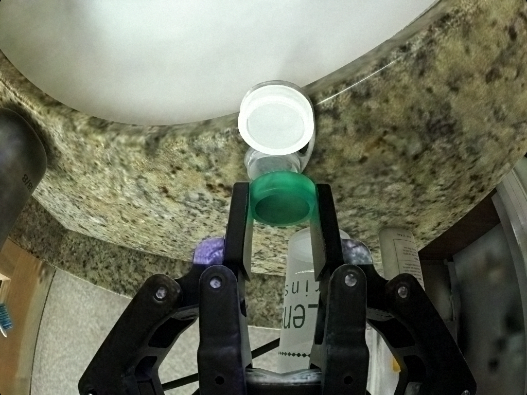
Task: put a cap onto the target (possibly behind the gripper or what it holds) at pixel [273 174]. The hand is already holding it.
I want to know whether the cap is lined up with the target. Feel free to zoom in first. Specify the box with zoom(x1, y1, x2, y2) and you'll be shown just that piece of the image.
zoom(210, 90, 350, 230)
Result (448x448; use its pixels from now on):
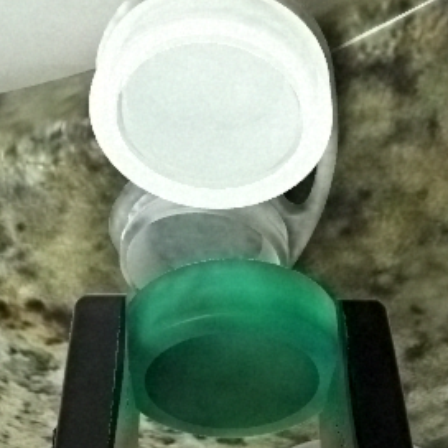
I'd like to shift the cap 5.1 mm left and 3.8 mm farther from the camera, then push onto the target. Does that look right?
Not yet. Tilt the cap's tail end 5° left, pivoting on its leading end. Then make that move, and push it straight on.
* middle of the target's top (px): (202, 269)
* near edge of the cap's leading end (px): (240, 256)
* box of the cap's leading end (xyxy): [122, 257, 339, 390]
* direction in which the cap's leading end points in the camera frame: [0.03, -0.80, 0.59]
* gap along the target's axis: 14.4 mm
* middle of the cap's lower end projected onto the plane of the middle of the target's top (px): (236, 256)
